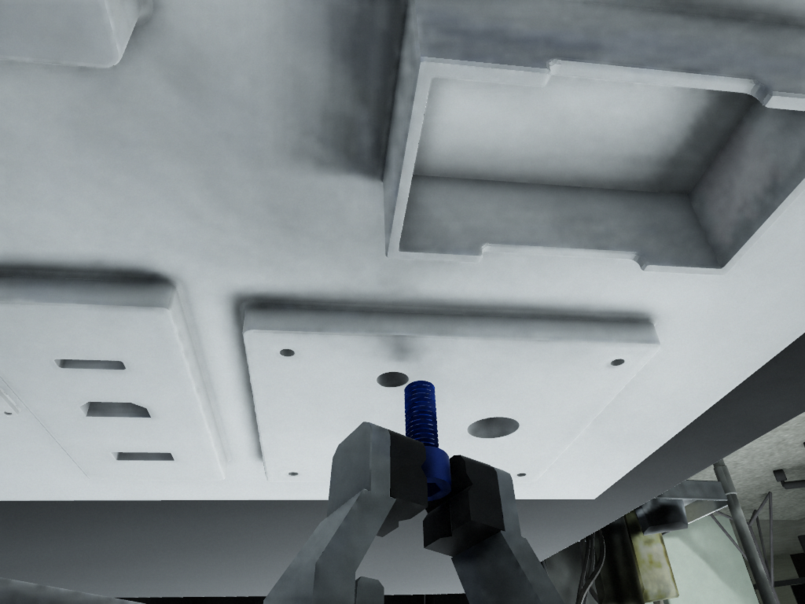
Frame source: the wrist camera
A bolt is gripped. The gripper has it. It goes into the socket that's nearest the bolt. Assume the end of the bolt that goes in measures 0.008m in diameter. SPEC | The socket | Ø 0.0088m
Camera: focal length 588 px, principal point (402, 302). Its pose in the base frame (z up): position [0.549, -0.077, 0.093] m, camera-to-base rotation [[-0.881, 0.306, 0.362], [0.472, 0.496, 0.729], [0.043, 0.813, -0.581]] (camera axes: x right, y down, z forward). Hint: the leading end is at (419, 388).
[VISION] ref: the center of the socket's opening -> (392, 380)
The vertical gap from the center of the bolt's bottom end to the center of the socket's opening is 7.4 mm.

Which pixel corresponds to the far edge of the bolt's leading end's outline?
(419, 397)

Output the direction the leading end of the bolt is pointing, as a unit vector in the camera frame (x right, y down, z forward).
[-0.02, -0.72, 0.69]

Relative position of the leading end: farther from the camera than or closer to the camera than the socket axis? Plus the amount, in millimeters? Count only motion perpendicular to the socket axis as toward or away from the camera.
8.2 mm closer

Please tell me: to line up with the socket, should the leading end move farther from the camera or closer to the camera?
farther

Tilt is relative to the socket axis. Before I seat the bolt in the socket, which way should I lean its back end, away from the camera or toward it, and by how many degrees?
Away from the camera, by 8 degrees.

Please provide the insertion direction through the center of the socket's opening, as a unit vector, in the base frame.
[0.00, 0.00, -1.00]

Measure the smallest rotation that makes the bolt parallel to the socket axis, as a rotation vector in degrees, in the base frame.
[-8, 3, 0]

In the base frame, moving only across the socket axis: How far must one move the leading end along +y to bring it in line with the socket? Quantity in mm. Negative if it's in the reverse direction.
4.1

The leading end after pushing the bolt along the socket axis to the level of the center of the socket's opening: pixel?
(417, 364)

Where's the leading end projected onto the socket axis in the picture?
(393, 403)

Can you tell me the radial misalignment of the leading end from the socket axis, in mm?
10.9
